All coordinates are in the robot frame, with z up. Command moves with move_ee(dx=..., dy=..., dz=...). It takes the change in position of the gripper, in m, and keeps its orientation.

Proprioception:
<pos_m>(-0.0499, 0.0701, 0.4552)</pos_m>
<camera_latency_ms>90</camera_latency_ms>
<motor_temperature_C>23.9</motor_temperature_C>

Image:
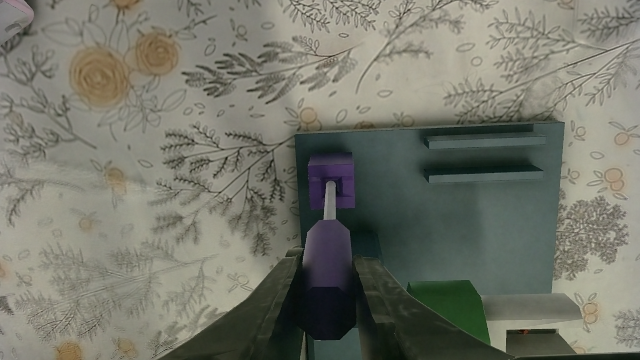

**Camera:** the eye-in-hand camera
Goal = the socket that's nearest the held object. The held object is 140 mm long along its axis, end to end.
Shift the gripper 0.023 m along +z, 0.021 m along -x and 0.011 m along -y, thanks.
move_ee(dx=-0.0210, dy=-0.0110, dz=0.0230)
